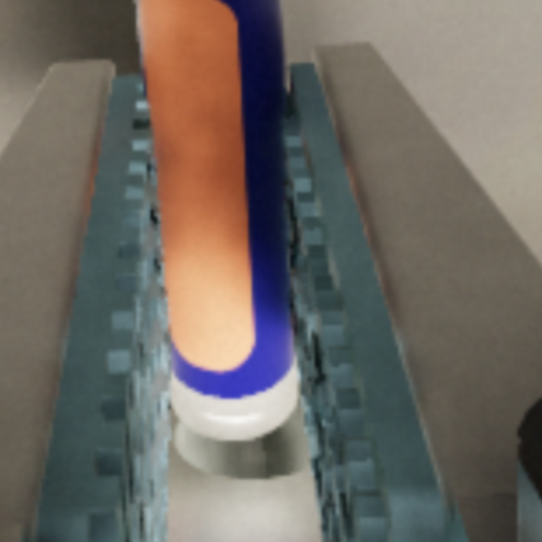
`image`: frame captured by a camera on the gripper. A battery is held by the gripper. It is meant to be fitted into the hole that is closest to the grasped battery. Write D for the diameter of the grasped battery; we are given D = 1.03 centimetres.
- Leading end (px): (235, 406)
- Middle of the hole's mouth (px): (255, 434)
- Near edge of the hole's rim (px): (257, 479)
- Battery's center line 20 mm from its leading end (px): (222, 212)
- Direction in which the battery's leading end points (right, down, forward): [0.07, 0.88, 0.47]
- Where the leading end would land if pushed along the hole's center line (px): (236, 439)

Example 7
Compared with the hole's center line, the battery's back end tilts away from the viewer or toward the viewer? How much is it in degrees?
Toward, 16.3°

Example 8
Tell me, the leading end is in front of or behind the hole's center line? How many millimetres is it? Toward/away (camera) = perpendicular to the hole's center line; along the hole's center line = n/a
In front, 0.6 mm
